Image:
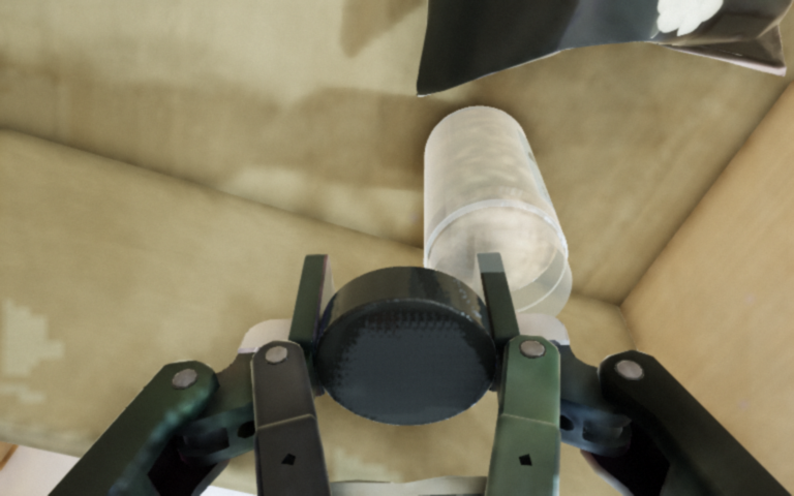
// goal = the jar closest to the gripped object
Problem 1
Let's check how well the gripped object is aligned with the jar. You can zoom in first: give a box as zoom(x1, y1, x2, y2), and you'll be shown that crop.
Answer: zoom(120, 6, 610, 496)
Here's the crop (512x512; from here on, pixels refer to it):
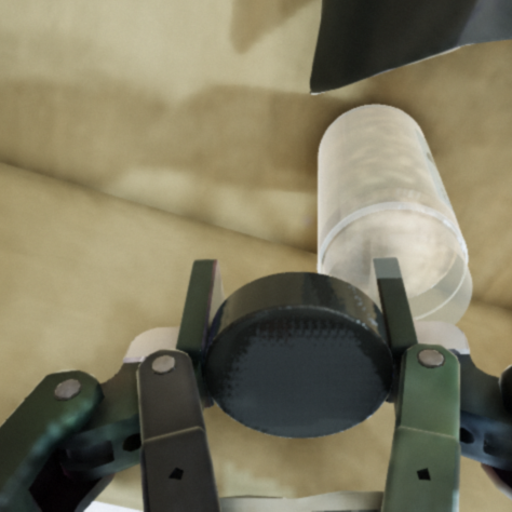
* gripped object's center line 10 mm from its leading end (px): [298, 371]
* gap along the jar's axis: 13.8 mm
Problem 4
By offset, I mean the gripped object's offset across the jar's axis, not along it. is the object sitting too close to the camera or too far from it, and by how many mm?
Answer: too far from the camera, 0.8 mm
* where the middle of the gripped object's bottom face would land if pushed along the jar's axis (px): [299, 305]
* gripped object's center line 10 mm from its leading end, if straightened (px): [298, 372]
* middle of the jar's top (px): [396, 296]
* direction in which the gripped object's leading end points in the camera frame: [0.02, -0.57, 0.82]
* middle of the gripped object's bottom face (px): [299, 342]
